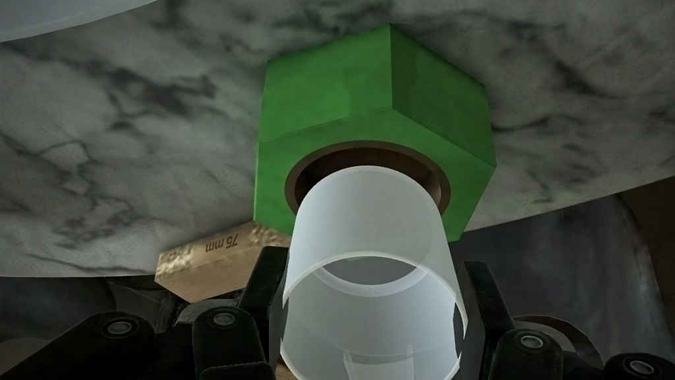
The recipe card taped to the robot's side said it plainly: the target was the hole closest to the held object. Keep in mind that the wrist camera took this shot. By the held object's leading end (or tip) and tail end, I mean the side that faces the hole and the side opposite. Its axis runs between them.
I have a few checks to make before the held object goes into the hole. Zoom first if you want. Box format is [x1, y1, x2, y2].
[200, 20, 560, 380]
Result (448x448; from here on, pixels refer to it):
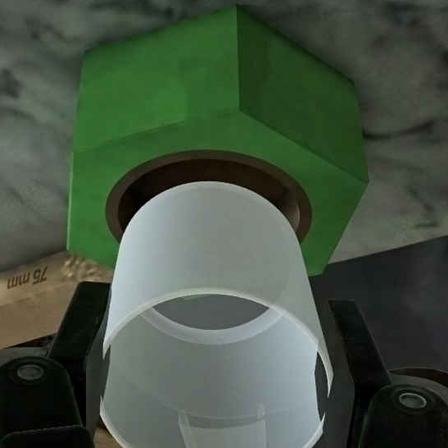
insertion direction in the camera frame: [0.03, -0.80, 0.60]
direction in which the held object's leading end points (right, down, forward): [0.04, -0.46, 0.89]
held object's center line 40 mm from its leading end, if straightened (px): (209, 418)
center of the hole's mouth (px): (208, 219)
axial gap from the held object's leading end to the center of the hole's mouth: 12.8 mm
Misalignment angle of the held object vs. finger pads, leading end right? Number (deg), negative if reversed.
-1
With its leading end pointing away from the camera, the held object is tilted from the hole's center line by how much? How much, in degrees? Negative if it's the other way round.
26
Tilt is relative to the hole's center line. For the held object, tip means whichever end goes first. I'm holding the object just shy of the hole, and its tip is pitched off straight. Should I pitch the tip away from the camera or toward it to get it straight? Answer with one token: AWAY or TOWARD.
TOWARD
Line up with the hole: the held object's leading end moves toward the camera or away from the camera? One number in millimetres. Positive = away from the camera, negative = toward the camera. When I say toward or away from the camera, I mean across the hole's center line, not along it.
0.0
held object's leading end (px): (209, 261)
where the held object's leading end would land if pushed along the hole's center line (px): (209, 219)
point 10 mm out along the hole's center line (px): (208, 252)
